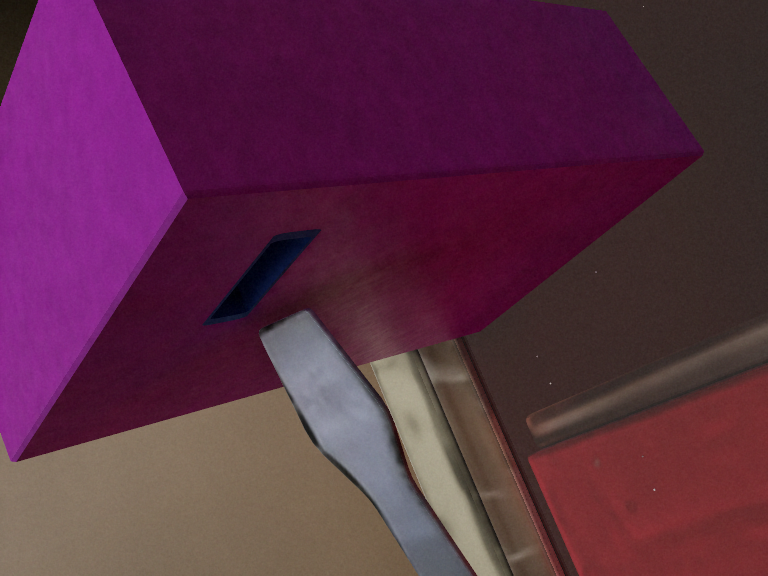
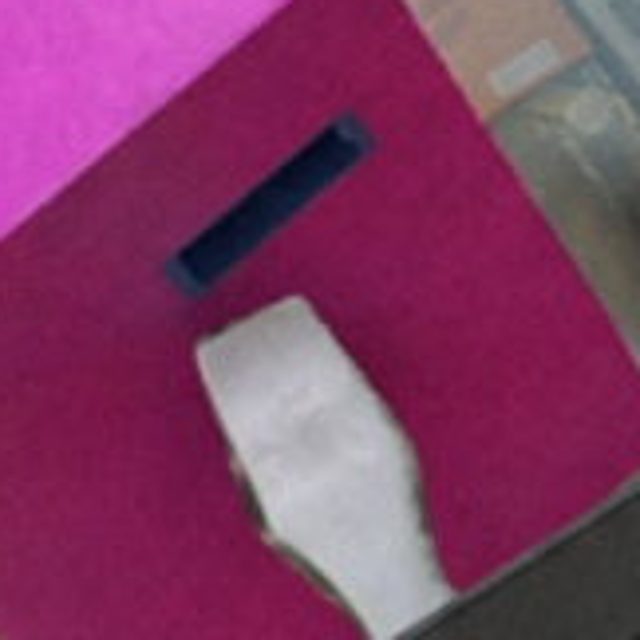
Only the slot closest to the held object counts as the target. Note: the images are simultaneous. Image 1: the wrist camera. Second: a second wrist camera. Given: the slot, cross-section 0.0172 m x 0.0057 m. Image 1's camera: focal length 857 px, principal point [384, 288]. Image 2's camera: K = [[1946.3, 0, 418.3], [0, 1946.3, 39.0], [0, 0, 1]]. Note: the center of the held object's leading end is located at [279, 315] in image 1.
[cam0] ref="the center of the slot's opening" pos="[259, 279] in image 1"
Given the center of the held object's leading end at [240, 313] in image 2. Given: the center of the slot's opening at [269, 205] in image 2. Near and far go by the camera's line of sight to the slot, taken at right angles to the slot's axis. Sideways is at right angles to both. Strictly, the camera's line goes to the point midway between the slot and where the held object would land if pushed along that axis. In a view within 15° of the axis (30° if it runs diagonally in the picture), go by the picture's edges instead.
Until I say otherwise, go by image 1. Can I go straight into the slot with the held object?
No. Swing the held object's rear end 7° to the left and 16° nearer to the camera, pivoting on its leading end. Roll it 6° anticlockwise, as seen from its rear end. Move the held object 10.0 mm nearer to the camera. Then guide it straight in.

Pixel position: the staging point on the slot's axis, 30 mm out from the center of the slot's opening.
[374, 516]

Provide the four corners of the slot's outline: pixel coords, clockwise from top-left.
[272, 241], [313, 236], [247, 312], [209, 320]

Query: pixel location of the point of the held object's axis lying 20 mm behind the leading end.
[365, 447]

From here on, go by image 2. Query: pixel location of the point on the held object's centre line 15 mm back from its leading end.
[327, 467]

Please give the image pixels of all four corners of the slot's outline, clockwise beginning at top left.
[172, 258], [337, 120], [363, 154], [203, 288]

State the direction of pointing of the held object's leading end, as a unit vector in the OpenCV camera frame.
[-0.50, -0.77, 0.40]

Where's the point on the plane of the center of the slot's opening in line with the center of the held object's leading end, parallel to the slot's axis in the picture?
[230, 299]

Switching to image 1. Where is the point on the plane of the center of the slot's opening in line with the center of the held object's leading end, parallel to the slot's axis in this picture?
[273, 304]
